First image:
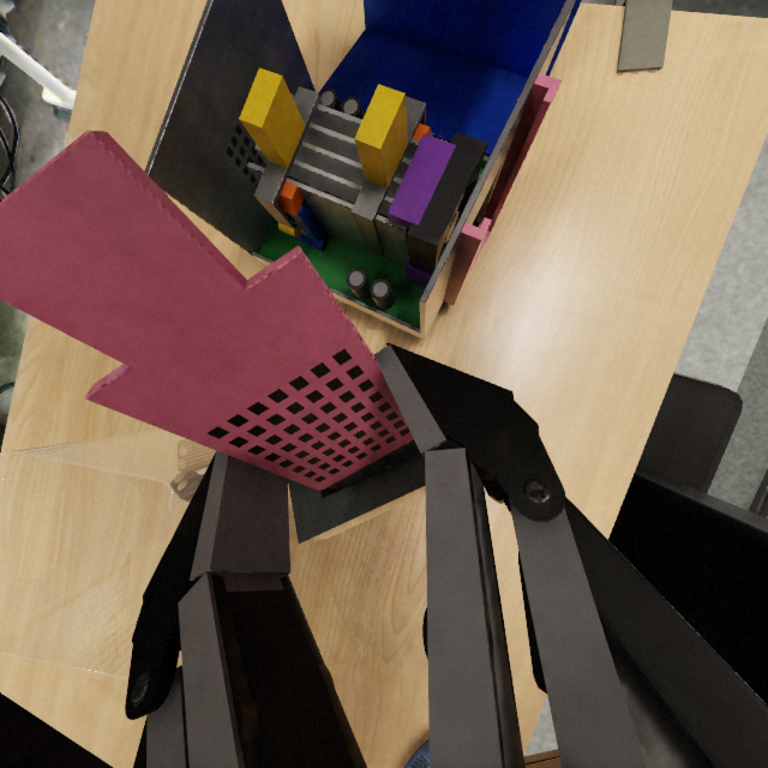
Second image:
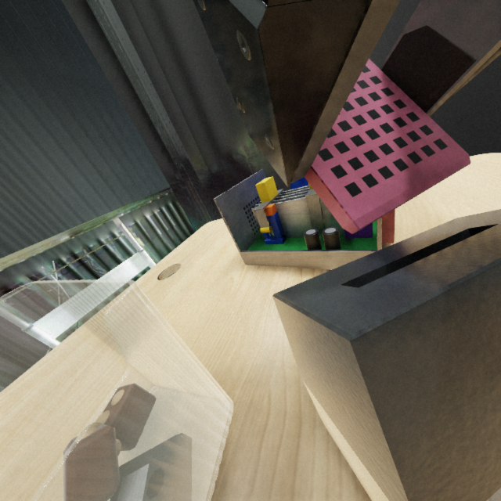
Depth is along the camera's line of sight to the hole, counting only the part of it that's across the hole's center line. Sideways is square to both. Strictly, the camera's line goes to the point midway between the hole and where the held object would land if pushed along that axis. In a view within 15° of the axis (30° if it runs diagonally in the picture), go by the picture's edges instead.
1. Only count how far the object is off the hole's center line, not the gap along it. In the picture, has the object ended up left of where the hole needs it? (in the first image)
No
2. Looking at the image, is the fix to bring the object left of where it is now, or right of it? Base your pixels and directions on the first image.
The fix is to bring it left.
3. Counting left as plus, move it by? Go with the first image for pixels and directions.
4.7 mm
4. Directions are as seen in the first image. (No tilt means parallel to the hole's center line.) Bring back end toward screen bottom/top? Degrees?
Toward screen bottom, 8°
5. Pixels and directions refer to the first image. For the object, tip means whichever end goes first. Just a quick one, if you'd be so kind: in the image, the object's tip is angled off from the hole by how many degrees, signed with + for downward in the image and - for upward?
+8°
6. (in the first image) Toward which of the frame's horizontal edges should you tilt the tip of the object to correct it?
Toward the top edge
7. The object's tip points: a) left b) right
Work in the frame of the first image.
b
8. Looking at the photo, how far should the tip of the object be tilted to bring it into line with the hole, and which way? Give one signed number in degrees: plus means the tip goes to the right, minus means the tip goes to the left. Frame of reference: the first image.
-13°
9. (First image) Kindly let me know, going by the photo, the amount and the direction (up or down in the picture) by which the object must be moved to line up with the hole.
Down, 1.0 mm
